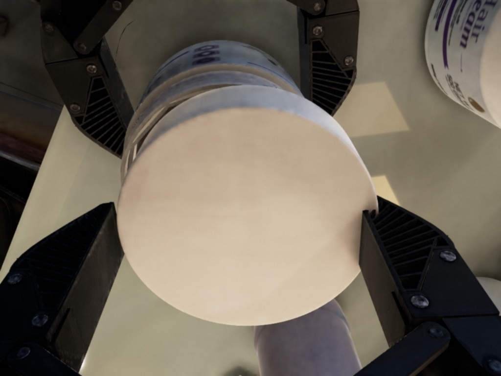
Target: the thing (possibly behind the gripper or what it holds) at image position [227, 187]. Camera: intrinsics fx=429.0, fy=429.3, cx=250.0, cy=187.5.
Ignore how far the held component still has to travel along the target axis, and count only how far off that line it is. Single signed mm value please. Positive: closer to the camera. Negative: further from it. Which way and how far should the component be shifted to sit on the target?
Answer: 2
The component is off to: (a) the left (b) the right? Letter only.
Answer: b
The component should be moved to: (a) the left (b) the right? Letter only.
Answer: a
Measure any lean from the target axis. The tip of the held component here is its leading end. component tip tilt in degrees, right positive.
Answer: 4
